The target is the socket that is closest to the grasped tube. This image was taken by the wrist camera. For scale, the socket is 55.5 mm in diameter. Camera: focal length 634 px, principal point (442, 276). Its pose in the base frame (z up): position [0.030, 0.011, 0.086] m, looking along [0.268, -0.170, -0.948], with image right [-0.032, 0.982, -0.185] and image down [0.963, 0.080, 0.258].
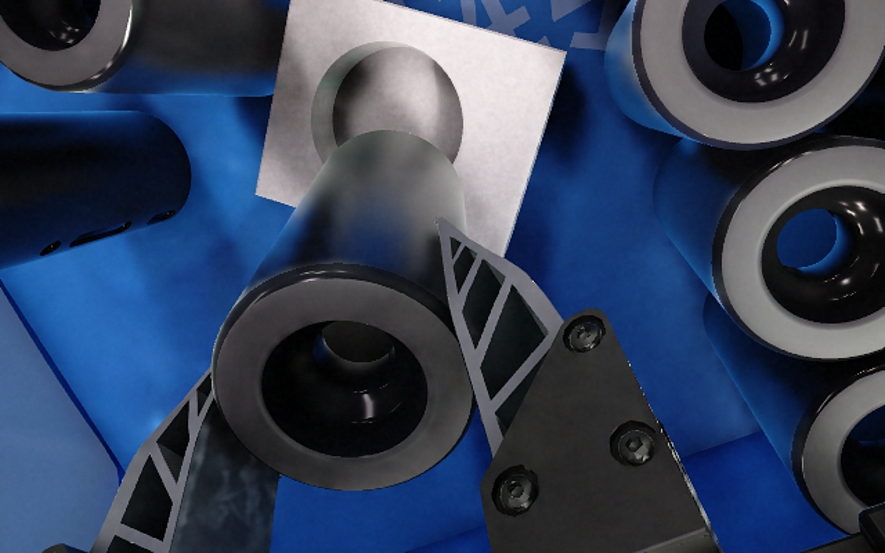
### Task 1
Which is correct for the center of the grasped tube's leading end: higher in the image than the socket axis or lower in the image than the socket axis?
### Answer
Lower
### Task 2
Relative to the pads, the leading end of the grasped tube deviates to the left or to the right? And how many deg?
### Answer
Left, 1 degree
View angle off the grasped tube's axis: 19 degrees
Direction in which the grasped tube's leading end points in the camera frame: [0.00, -0.43, 0.90]
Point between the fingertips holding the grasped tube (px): (362, 288)
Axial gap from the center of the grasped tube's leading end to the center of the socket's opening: 8.9 mm
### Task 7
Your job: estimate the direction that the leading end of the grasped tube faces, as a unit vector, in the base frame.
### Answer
[-0.17, -0.19, -0.97]
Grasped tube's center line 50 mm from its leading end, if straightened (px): (341, 230)
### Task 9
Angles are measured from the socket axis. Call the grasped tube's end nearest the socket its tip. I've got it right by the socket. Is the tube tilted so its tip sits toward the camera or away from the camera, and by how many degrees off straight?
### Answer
Tip away from the camera, 7°
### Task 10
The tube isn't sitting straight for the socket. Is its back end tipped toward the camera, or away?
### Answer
Toward
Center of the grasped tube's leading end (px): (389, 203)
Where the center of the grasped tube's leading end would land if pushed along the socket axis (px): (396, 200)
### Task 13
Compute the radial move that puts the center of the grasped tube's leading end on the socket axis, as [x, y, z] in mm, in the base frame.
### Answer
[-26.5, -4.2, 0.0]
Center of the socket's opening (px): (385, 124)
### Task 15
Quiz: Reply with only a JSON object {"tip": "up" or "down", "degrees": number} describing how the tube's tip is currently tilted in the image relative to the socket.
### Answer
{"tip": "up", "degrees": 13}
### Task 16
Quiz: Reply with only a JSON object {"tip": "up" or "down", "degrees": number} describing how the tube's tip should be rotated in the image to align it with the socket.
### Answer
{"tip": "down", "degrees": 13}
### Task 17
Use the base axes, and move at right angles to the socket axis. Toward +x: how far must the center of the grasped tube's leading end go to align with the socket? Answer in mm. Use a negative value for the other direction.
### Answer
-26.5
